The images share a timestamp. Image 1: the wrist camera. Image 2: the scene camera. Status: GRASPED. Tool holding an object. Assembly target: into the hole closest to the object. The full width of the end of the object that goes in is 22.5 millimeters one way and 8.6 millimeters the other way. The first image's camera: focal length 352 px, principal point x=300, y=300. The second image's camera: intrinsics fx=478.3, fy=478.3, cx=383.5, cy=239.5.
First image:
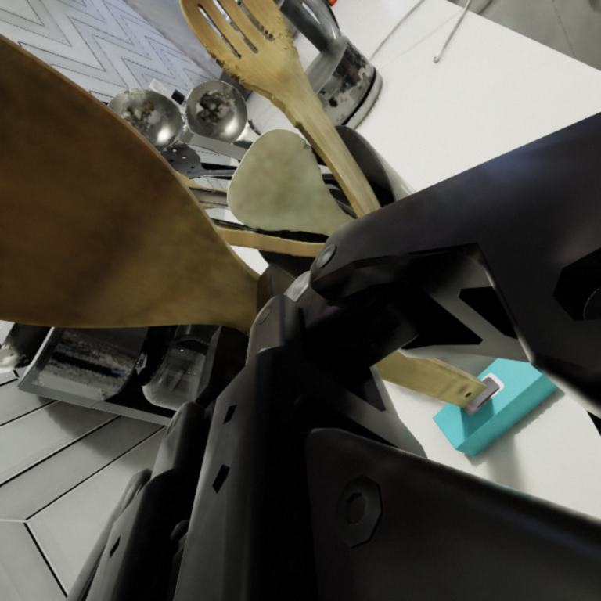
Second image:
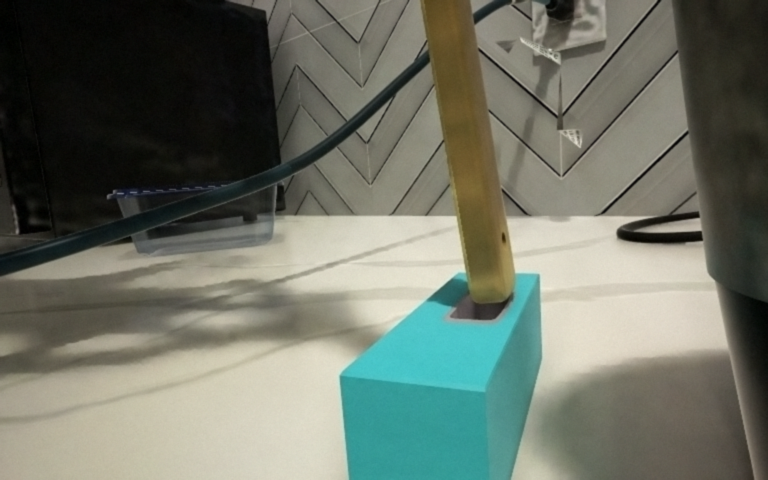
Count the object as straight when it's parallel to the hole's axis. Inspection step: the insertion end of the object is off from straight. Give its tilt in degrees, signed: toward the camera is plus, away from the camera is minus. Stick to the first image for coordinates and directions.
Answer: -6°
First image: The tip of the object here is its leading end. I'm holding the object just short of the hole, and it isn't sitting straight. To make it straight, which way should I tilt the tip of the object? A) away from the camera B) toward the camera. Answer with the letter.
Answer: B
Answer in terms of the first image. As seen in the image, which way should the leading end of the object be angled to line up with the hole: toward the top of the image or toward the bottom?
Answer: bottom
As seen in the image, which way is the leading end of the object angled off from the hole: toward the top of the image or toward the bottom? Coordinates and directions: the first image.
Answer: top
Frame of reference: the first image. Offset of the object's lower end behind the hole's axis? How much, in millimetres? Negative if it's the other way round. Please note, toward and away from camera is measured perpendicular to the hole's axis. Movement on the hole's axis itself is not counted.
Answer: 3.9
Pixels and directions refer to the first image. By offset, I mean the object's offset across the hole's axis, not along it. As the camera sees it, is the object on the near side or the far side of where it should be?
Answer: the far side
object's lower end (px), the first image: x=472, y=393
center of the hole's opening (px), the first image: x=480, y=393
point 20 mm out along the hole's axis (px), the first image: x=466, y=385
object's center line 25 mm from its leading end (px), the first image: x=456, y=387
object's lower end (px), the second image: x=497, y=296
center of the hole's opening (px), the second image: x=483, y=304
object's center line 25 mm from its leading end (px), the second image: x=482, y=201
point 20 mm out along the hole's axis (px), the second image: x=479, y=227
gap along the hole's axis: 1.3 mm
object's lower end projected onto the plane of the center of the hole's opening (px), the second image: x=497, y=300
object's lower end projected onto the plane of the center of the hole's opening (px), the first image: x=473, y=394
